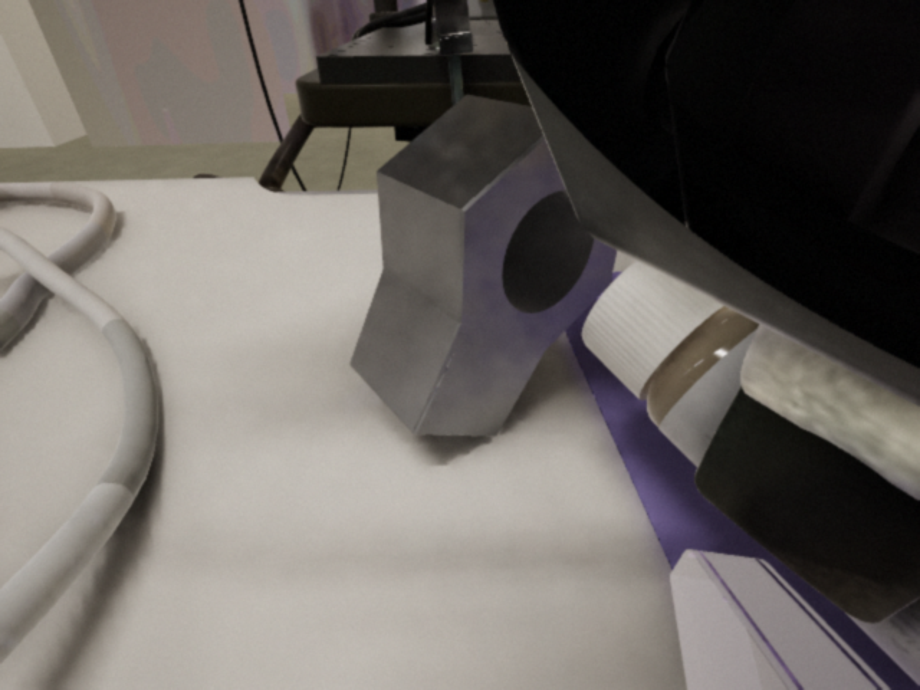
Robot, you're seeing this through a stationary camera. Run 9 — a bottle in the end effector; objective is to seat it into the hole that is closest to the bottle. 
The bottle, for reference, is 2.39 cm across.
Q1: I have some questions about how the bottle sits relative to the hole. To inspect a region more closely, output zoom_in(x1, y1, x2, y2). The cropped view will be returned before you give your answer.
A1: zoom_in(440, 160, 810, 530)
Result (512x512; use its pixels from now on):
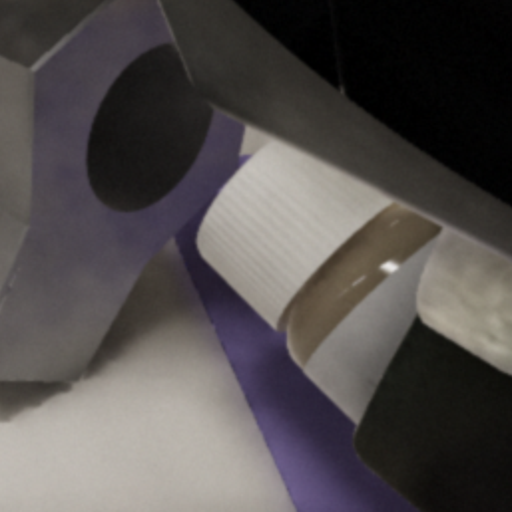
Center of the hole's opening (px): [153, 131]
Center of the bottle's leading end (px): [260, 189]
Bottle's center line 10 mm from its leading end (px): [324, 244]
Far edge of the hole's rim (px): [199, 153]
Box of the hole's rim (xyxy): [86, 43, 214, 212]
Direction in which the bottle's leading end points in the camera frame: [-0.57, -0.67, 0.48]
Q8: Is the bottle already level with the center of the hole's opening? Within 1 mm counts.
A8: No
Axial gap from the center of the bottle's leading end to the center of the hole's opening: 19.7 mm
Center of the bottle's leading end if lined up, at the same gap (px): [269, 185]
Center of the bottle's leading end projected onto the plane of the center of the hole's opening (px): [144, 134]
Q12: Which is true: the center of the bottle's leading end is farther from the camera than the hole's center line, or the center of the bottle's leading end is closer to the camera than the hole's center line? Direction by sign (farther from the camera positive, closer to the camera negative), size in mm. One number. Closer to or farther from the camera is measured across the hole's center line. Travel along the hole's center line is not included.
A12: -1.6
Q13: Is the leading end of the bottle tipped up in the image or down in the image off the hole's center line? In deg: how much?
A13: 14 degrees up
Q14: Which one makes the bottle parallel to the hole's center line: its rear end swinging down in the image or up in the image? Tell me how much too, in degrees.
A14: 14 degrees up
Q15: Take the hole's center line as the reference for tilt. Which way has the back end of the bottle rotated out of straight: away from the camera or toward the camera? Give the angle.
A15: Away from the camera, 9°
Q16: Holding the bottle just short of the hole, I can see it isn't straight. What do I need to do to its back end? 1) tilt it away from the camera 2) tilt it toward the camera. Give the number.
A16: 2
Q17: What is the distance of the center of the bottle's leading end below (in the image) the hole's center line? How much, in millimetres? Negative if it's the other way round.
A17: 0.9
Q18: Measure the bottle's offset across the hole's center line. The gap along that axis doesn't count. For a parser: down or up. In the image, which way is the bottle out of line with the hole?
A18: down
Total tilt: 17 degrees
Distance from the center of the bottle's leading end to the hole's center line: 1.9 mm
